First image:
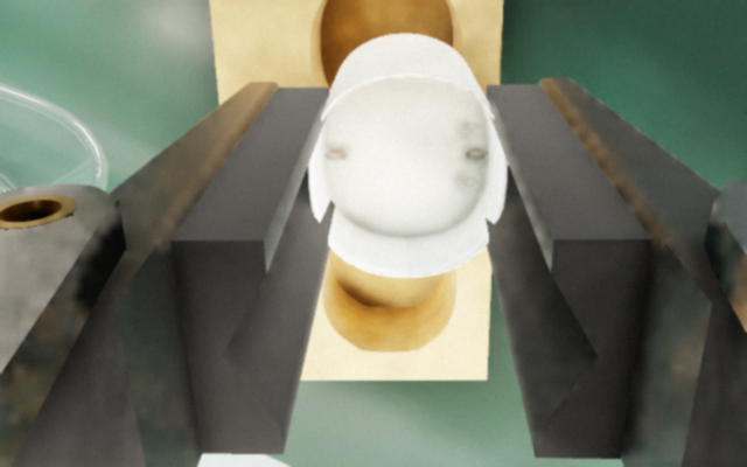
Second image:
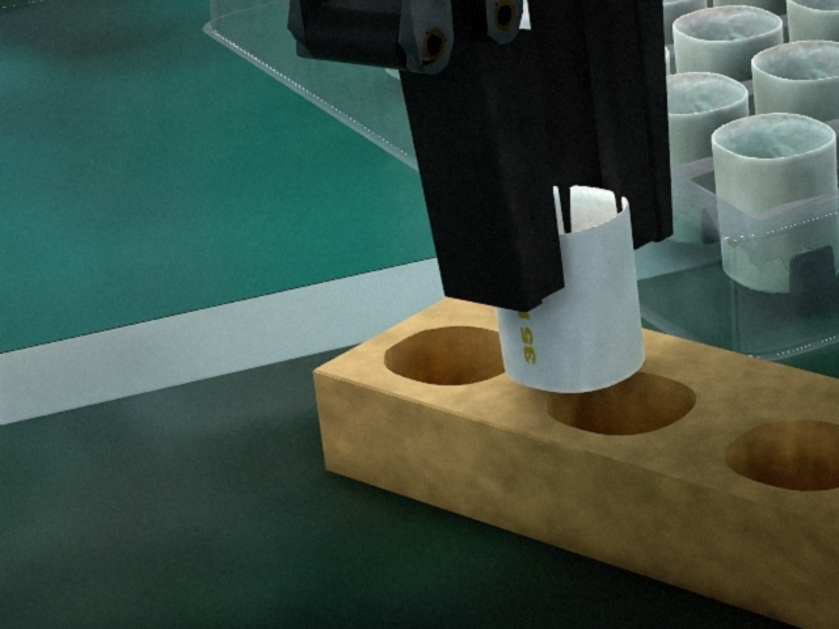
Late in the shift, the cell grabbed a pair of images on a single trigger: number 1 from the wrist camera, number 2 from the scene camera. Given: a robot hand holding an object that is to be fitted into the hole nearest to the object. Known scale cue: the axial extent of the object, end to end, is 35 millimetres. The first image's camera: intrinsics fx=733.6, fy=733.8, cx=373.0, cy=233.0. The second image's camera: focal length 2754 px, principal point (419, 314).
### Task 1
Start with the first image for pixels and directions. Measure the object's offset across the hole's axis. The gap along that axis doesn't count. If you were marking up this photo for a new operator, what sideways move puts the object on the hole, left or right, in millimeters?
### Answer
Left, 3.3 mm
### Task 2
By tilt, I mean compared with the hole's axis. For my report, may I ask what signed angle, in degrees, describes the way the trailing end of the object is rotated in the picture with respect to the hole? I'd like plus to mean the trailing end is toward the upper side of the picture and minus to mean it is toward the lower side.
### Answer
-3°
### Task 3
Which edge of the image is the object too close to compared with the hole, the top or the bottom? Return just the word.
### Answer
bottom
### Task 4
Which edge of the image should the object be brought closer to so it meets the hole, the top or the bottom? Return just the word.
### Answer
top
